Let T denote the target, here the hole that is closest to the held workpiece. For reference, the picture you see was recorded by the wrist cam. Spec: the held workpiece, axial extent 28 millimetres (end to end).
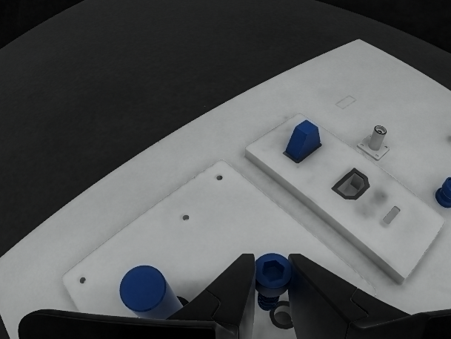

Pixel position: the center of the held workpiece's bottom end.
(267, 301)
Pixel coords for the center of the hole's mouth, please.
(284, 314)
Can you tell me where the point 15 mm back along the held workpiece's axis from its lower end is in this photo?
(270, 286)
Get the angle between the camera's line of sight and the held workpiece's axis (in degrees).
21°
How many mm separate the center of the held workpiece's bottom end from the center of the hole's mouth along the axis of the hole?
14 mm
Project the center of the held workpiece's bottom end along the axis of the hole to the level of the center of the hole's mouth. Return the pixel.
(265, 310)
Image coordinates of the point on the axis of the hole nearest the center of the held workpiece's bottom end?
(287, 305)
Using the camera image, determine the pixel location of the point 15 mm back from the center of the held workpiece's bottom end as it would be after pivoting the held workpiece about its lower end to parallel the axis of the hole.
(269, 288)
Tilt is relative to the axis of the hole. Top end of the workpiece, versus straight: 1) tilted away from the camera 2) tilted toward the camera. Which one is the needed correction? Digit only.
2
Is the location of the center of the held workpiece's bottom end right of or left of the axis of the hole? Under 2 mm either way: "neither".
left
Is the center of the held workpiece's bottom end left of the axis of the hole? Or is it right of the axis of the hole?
left
